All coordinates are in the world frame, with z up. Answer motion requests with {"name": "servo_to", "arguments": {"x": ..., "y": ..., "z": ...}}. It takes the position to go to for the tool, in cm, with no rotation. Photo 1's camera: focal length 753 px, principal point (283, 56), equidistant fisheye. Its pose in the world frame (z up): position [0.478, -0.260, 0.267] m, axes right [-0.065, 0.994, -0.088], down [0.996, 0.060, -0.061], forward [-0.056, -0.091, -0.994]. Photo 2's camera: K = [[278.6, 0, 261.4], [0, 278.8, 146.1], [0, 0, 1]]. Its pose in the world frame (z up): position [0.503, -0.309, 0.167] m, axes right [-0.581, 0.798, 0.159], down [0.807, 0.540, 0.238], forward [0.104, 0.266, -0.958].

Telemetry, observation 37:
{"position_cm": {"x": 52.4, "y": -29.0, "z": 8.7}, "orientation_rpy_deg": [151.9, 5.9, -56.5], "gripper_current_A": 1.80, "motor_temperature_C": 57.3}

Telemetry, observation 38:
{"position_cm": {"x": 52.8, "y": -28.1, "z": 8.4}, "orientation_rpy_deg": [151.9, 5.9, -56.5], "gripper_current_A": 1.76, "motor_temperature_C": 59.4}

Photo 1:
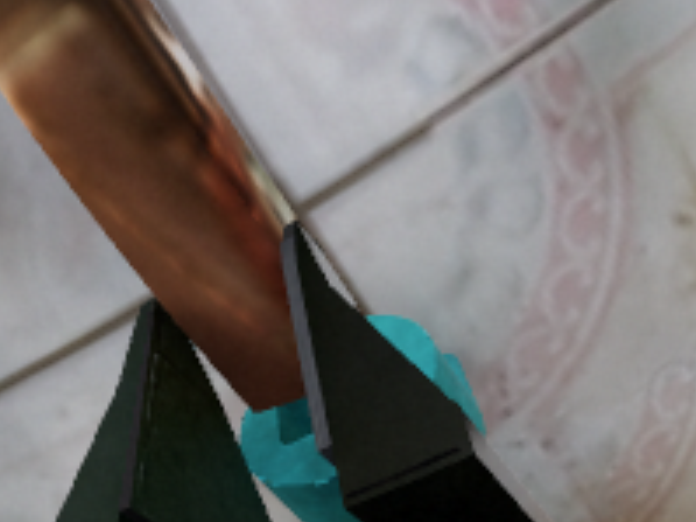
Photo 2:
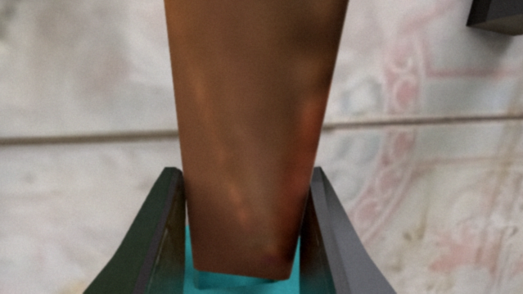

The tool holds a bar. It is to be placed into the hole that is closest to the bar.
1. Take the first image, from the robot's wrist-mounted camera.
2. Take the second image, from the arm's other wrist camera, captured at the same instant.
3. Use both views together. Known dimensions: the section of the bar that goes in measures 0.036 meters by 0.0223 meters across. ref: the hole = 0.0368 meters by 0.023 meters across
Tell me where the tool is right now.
{"x": 52.8, "y": -28.1, "z": 8.4}
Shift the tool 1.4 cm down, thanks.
{"name": "servo_to", "arguments": {"x": 52.8, "y": -28.1, "z": 7.0}}
